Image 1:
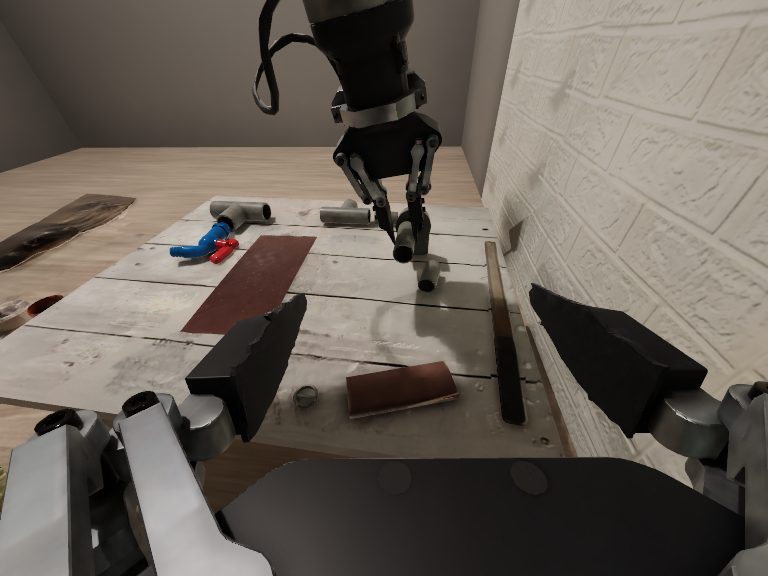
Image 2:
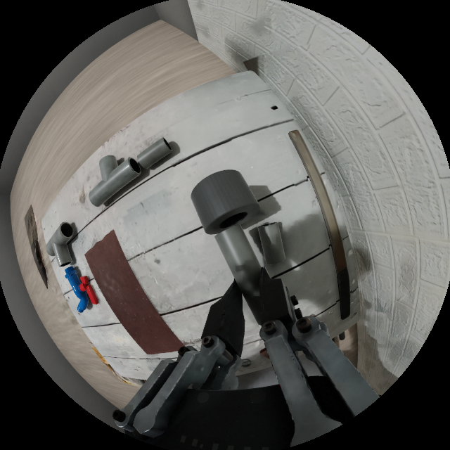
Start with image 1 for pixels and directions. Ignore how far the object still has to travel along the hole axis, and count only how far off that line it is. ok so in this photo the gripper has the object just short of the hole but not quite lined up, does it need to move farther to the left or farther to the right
farther to the right
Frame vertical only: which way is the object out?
Toward the bottom
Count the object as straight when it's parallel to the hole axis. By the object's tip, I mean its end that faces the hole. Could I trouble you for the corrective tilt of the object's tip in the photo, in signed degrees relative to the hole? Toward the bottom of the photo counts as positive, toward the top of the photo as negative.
+7°
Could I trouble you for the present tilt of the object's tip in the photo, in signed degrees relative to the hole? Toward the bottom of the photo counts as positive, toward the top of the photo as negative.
-7°
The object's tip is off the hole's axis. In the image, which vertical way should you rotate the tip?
Down
